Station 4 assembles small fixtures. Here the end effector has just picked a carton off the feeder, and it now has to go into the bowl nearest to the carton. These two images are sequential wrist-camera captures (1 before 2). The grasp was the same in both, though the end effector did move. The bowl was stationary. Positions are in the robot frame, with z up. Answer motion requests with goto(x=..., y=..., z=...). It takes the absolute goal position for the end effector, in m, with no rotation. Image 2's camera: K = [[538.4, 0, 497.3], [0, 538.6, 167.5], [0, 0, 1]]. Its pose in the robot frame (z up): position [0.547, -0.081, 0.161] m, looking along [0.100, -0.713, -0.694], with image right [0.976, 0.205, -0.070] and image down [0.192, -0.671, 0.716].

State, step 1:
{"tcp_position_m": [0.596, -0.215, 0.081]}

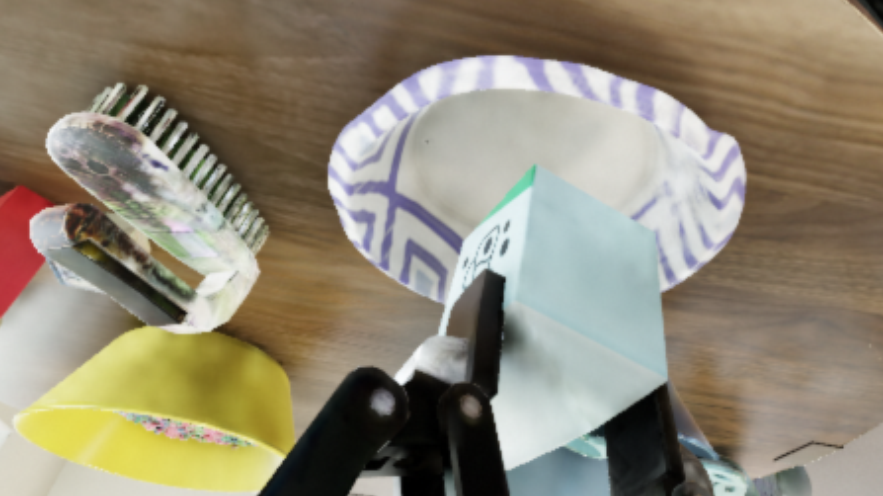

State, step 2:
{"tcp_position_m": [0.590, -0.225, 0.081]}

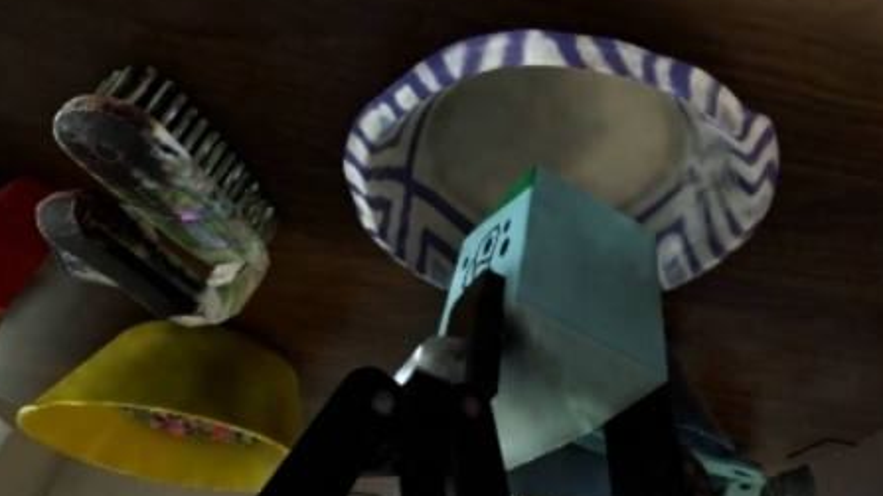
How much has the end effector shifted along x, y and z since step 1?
[-0.006, -0.010, 0.000]
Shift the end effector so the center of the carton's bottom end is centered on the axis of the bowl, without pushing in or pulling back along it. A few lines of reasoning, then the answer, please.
Now at [0.590, -0.225, 0.081]
Move by [-0.002, 0.006, 0.000]
x: 0.590 - 0.002 = 0.588
y: -0.225 + 0.006 = -0.219
z: 0.081 + 0.000 = 0.081
=> goto(x=0.588, y=-0.219, z=0.081)
